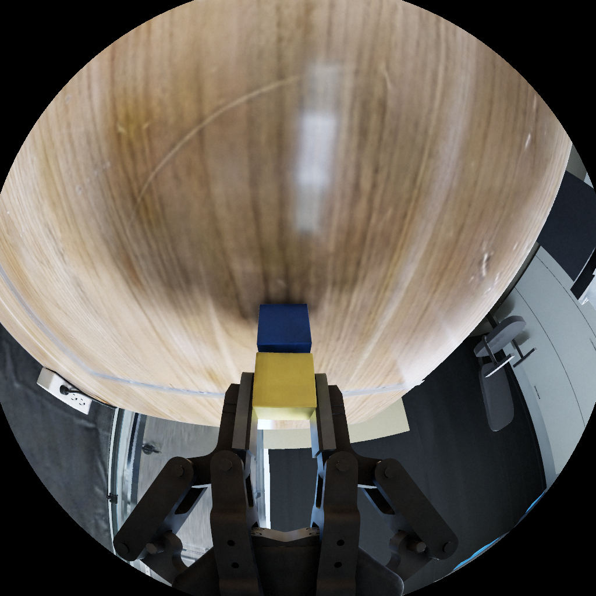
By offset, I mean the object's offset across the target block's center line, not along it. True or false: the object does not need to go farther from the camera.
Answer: True

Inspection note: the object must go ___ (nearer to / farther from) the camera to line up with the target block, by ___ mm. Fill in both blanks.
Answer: Nearer to, 3 mm
